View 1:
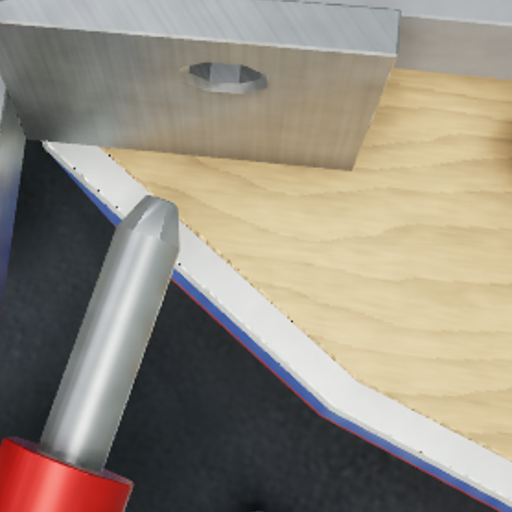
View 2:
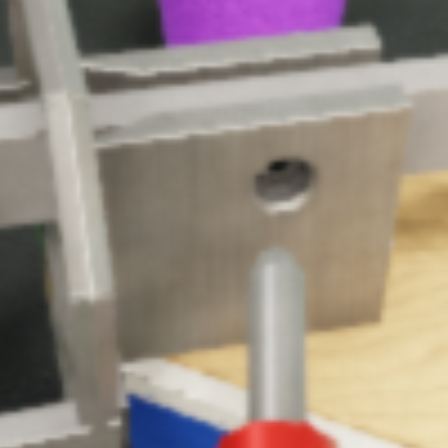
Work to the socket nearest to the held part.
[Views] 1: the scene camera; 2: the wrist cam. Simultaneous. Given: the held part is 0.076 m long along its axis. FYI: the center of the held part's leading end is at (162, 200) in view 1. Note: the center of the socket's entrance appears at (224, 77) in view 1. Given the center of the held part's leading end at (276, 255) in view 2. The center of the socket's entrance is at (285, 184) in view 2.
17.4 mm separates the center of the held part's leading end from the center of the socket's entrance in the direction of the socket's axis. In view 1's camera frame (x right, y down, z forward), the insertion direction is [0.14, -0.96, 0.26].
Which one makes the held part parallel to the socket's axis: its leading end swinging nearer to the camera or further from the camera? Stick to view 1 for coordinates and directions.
further
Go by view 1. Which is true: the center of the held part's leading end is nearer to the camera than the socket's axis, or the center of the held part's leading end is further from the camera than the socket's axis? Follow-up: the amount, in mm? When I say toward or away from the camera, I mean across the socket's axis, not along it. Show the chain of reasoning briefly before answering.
View 1: leading end at (162, 200), socket at (224, 77)
View 2: leading end at (276, 255), socket at (285, 184)
Let g be the gap along the axis, d the offset away from view 1's camera, and s the offset to the right in view 1
s ≈ -5.9 mm
In view 1 it looks 15.7 mm out along the axis: 0.95 g + 0.32 d + 0.01 s = 15.7
In view 2 it looks 9.4 mm out along the axis: 0.71 g + 0.66 d + 0.23 s = 9.4
Solving: g = 17.4 mm, d = -2.4 mm
So: nearer, 2.4 mm
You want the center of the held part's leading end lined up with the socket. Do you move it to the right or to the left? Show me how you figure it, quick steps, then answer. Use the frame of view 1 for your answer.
Leading end at (162, 200), socket at (224, 77)
Gap along the axis ≈ 17.4 mm
Pushed straight in, it lands at (178, 66)
Its miss has a component of 47.2 px to the left
Scale that way ≈ 7.94 px/mm
Offset = 47.2 / 7.94 = 5.9 mm
So: right
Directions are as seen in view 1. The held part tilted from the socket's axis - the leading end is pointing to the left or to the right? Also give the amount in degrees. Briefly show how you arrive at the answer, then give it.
Leading end at (162, 200)
30 mm back along its center line: (79, 433)
If it were straight, that would be at (133, 446)
The difference has a component of 56.2 px to the left
At about 8.43 px/mm, that's 56.2 / 8.43 = 6.7 mm
Its tail end leans asin(6.7 / 30) = 13° that way, so its leading end points to the right
So: right, 13°
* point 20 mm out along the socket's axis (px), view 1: (207, 230)
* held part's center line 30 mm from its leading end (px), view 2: (277, 430)
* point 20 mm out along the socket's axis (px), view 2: (317, 274)
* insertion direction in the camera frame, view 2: [-0.23, -0.67, 0.71]
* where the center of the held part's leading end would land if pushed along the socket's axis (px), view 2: (250, 177)
